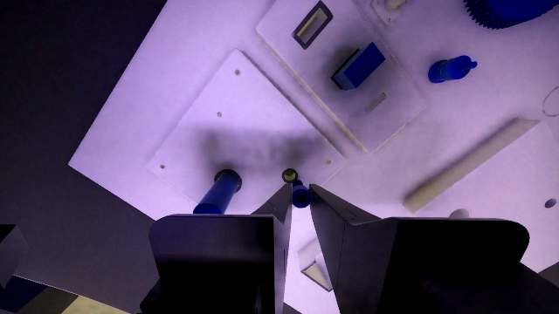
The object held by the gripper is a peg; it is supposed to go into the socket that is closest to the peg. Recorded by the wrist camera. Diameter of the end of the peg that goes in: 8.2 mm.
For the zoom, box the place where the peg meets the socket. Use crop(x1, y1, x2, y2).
crop(260, 140, 360, 240)
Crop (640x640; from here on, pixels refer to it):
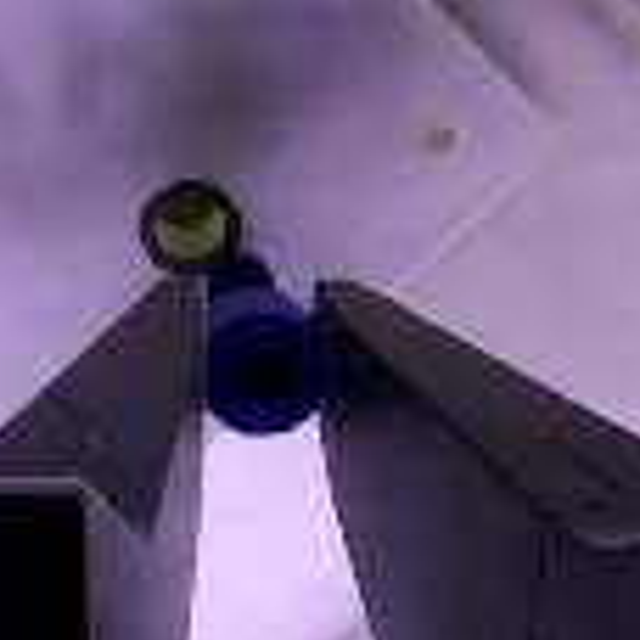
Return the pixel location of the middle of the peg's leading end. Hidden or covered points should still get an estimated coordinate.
(238, 282)
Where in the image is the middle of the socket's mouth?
(190, 229)
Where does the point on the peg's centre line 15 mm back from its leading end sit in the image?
(250, 326)
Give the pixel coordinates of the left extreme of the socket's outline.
(154, 237)
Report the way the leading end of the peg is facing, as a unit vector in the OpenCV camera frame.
[0.02, -0.15, 0.99]
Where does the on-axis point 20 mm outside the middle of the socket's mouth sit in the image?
(204, 309)
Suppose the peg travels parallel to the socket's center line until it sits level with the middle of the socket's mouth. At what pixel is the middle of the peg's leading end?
(237, 277)
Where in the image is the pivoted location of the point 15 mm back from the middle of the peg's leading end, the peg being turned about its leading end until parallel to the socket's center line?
(255, 346)
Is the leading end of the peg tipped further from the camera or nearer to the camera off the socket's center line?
Further
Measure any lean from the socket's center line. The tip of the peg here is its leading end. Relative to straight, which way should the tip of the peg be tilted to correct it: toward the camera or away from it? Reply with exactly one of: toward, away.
toward
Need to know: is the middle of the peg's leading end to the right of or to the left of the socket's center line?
Right
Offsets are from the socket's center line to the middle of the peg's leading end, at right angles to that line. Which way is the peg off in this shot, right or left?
It's off to the right.
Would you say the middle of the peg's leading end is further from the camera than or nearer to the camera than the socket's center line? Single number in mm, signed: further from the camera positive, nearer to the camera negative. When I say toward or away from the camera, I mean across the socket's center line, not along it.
7.7
